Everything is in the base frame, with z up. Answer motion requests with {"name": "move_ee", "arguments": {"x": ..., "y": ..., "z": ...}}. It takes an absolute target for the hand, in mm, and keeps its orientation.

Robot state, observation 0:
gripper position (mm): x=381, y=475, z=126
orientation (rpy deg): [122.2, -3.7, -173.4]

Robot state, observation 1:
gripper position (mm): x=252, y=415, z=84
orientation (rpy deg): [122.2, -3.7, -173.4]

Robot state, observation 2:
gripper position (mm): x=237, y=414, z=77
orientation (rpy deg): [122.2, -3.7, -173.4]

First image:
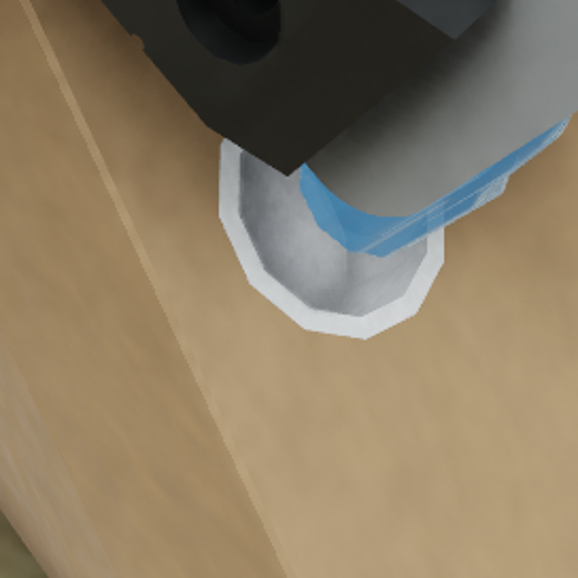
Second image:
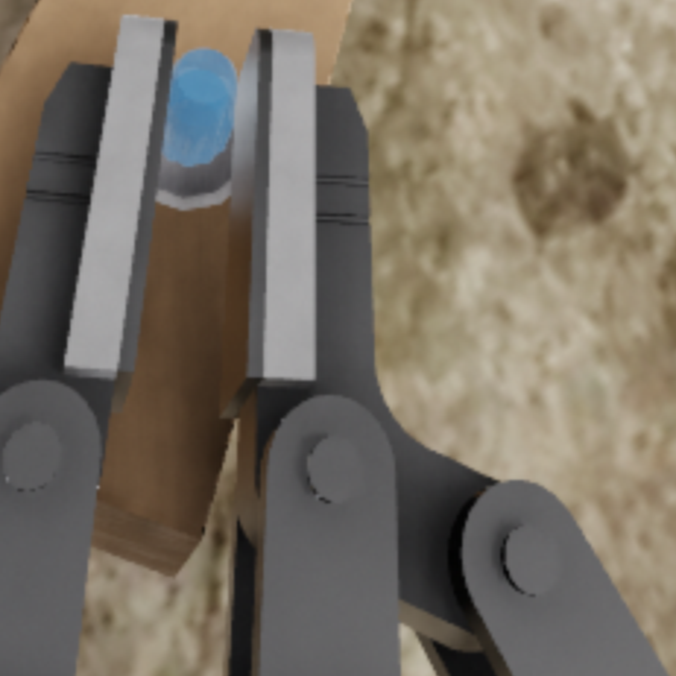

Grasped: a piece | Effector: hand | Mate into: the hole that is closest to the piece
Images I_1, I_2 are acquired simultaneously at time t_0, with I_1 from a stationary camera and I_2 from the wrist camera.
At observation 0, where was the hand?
x=381, y=475, z=126
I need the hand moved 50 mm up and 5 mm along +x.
{"name": "move_ee", "arguments": {"x": 242, "y": 414, "z": 127}}
